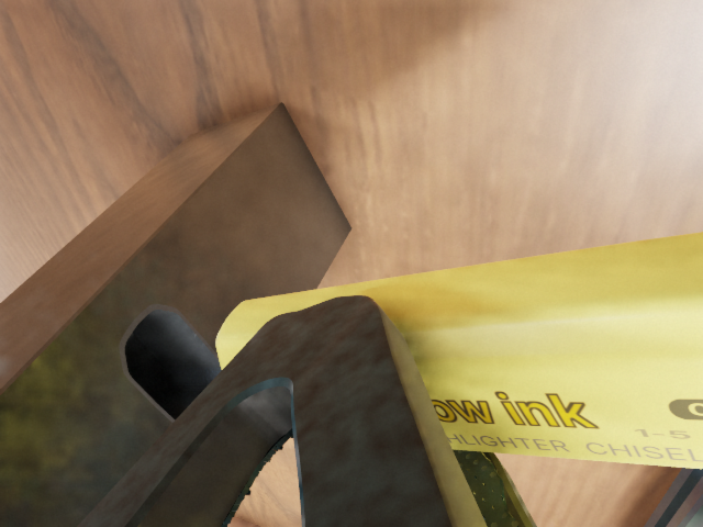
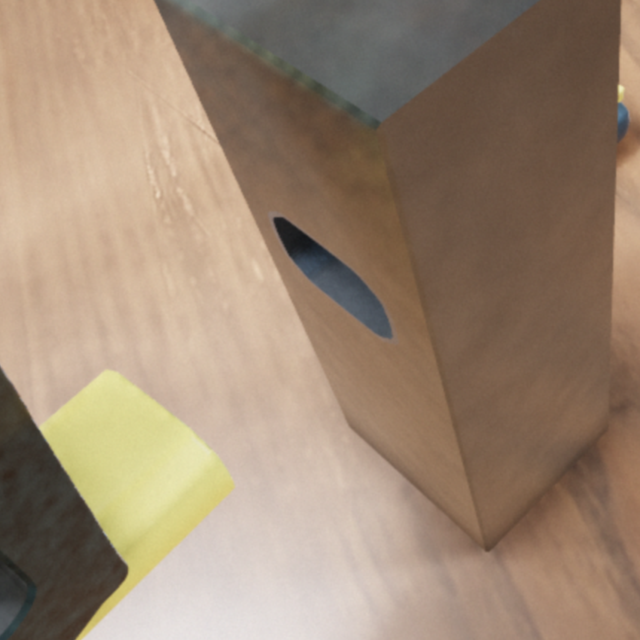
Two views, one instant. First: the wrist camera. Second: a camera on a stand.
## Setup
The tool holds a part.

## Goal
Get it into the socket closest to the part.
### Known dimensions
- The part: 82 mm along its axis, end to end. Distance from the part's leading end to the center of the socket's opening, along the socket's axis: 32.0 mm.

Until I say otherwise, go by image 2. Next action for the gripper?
Swing the part's rear end 3 deg up in the image and 8 deg farther from the camera, pivoting on its leading end. Move the part 0.17 cm up in the image and 0.70 cm farther from the camera. Then push it straight in.
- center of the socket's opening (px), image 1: (179, 369)
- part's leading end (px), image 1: (275, 369)
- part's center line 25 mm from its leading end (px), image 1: (403, 365)
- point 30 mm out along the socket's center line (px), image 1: (295, 369)
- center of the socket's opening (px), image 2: (331, 277)
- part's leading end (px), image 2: (170, 426)
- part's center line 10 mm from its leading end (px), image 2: (111, 481)
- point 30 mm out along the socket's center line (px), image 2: (172, 408)
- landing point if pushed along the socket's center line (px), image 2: (349, 278)
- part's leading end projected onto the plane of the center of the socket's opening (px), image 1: (148, 369)
